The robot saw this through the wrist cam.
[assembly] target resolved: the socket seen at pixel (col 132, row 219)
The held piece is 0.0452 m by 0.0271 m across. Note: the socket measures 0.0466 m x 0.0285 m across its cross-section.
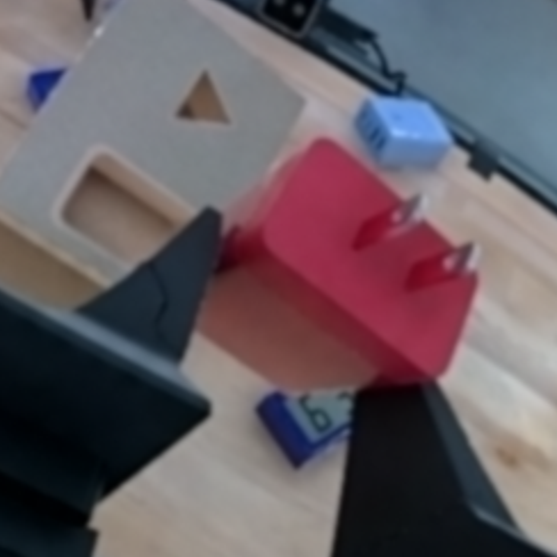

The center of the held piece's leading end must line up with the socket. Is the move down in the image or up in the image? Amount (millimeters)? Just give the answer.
up, 25 mm

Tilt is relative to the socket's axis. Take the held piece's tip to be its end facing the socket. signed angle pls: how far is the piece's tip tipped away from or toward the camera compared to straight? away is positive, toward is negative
+3.1°

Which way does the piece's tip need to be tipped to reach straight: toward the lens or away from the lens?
Toward the lens, by 3.1°.

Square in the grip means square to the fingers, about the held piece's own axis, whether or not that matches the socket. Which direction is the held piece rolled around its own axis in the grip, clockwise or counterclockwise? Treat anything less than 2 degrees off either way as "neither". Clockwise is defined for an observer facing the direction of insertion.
clockwise

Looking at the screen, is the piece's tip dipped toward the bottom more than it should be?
Yes

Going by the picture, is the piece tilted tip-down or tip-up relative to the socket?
tip-down

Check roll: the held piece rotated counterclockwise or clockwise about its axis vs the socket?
clockwise

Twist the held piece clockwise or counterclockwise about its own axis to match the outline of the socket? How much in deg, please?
counterclockwise, 6.2 degrees

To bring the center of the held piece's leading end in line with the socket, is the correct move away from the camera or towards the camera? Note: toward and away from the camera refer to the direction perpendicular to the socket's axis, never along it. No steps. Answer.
towards

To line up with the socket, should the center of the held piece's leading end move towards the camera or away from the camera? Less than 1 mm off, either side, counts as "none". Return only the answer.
towards

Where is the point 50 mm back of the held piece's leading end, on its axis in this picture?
(368, 264)

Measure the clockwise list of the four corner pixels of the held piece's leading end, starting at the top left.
(205, 216), (336, 316), (293, 402), (149, 301)

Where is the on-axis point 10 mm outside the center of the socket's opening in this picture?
(142, 218)

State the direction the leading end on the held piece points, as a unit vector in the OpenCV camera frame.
[-0.42, 0.24, 0.88]

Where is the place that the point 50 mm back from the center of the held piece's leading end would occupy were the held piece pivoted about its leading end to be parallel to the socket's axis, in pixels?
(382, 331)

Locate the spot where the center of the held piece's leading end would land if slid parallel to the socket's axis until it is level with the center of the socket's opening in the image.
(156, 293)

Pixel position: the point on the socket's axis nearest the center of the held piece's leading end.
(219, 207)

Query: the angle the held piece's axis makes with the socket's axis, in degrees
14.7 degrees
